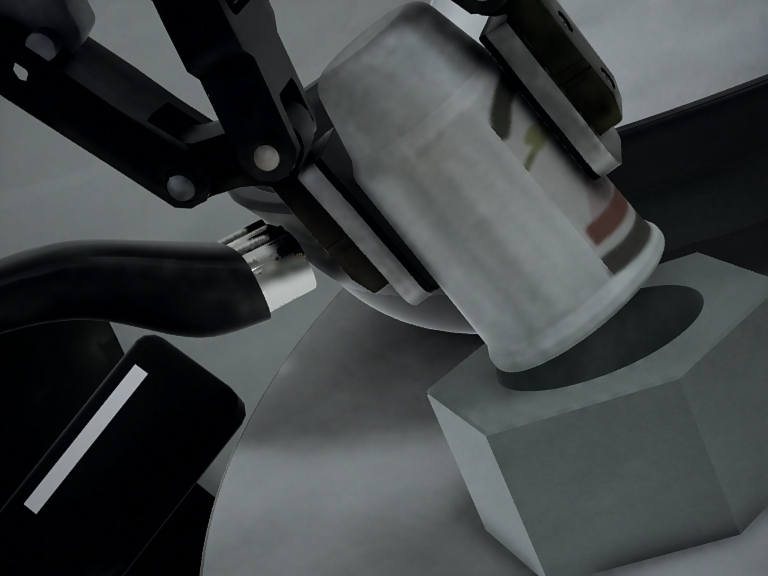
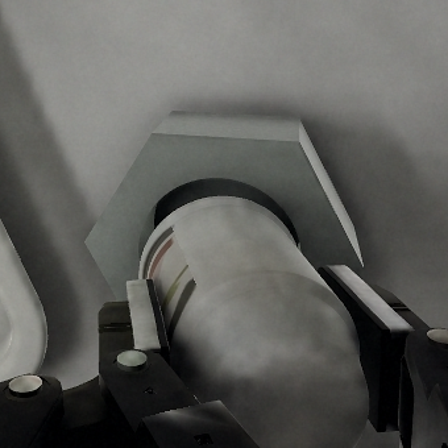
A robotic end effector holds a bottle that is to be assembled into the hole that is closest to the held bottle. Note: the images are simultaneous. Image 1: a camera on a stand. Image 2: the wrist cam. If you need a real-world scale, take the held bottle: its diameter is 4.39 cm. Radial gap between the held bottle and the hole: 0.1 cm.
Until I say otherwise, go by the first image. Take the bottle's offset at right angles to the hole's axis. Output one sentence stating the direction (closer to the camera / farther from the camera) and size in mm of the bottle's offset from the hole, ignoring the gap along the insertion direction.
The bottle is 1.9 mm farther from the camera.
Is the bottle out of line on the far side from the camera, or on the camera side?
On the far side from the camera, 1.9 mm.
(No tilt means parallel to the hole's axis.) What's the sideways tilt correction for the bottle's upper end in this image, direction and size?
Right, 17°
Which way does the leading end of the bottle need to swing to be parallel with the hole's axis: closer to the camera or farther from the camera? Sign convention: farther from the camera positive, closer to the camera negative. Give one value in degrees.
+1
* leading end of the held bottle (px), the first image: (581, 303)
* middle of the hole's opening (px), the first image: (598, 336)
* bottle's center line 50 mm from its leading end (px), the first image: (430, 118)
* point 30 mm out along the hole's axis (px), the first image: (545, 207)
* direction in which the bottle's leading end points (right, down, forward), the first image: [0.63, 0.74, 0.22]
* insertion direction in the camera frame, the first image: [0.38, 0.88, 0.27]
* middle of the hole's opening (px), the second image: (217, 255)
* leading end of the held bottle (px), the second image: (218, 272)
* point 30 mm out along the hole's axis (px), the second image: (204, 302)
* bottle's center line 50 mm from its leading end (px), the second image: (264, 361)
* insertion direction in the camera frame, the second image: [0.24, -0.28, 0.93]
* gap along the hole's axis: 7.5 mm
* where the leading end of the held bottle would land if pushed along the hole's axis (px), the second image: (221, 261)
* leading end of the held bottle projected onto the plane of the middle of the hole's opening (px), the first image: (594, 334)
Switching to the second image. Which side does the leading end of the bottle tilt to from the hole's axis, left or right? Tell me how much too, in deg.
left, 15 degrees
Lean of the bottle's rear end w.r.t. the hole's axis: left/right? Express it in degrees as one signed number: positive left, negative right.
-15
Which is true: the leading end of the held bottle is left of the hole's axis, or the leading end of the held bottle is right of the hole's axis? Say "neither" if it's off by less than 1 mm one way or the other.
right
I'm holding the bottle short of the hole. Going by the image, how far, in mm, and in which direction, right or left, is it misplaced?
1.4 mm, right
